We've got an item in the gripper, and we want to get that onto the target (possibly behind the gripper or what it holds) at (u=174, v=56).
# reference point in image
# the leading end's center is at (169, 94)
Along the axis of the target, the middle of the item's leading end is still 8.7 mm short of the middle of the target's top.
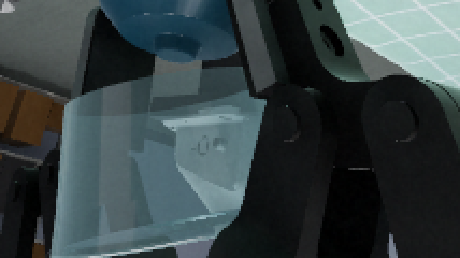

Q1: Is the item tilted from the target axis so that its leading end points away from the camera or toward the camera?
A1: Toward
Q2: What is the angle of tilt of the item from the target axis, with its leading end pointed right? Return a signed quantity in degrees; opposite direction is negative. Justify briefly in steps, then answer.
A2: Leading end at (169, 94)
20 mm back along its center line: (183, 194)
If it were straight, that would be at (153, 194)
The difference has a component of 30.0 px right
At about 4.8 px/mm, that's 30.0 / 4.8 = 6.2 mm
Its back end leans asin(6.2 / 20) = 18° that way, so its leading end points left
Answer: -18
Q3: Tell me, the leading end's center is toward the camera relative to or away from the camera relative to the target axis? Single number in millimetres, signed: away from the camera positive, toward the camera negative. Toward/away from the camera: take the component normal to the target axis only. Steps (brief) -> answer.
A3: Leading end at (169, 94), target at (174, 56)
Gap along the axis ≈ 8.7 mm
Pushed straight on, it lands at (175, 56)
Its miss has a component of 0.4 px toward the camera
Scale that way ≈ 1.34 px/mm
Offset = 0.4 / 1.34 = 0.3 mm
Answer: -0.3
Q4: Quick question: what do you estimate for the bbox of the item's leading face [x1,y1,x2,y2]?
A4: [63, 66, 271, 116]
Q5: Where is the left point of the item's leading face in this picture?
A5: (64, 110)
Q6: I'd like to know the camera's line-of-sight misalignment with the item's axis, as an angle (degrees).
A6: 81 deg
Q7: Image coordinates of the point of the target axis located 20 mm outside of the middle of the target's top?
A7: (159, 148)
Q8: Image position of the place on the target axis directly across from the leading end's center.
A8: (168, 94)
